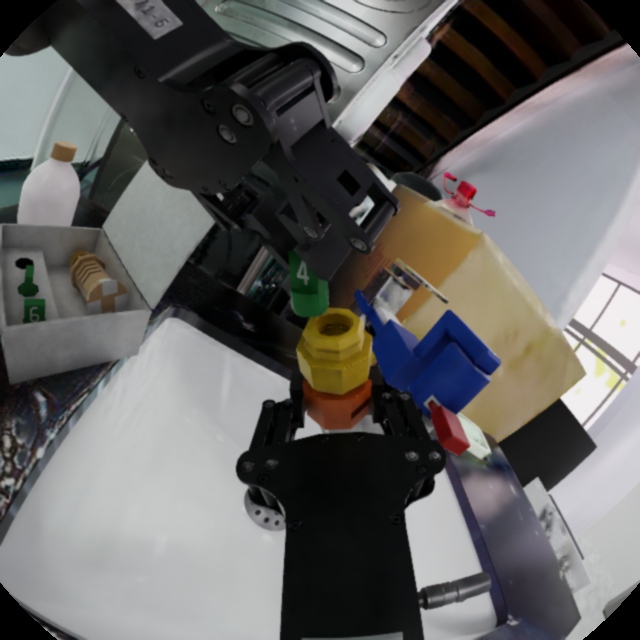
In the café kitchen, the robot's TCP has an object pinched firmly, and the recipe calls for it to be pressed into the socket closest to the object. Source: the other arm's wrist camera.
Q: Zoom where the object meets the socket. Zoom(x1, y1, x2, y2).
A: zoom(230, 250, 370, 390)
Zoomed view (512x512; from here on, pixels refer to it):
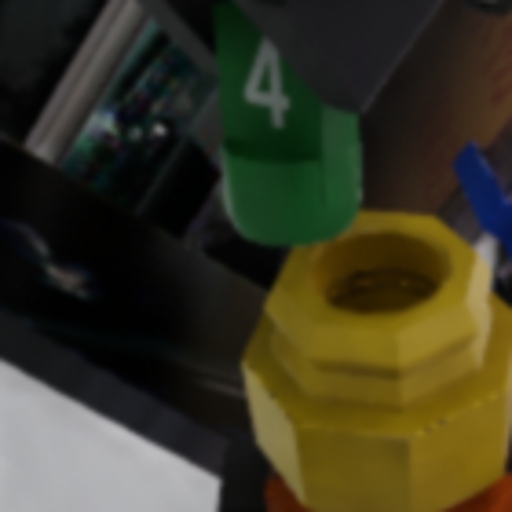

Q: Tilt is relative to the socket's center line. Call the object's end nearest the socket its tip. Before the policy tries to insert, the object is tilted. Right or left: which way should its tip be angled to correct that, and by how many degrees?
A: Right, 3 degrees

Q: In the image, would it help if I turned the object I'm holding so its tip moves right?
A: Yes

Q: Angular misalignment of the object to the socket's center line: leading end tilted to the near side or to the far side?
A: near side

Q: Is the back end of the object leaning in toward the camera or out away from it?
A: away

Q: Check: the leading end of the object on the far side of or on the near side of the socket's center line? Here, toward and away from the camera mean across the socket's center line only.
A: near side

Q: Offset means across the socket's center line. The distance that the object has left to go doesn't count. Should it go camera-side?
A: No.
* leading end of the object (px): [295, 222]
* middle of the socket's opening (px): [377, 266]
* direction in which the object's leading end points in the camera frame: [0.04, 0.90, 0.44]
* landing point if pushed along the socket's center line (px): [302, 282]
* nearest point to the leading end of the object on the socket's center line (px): [373, 206]
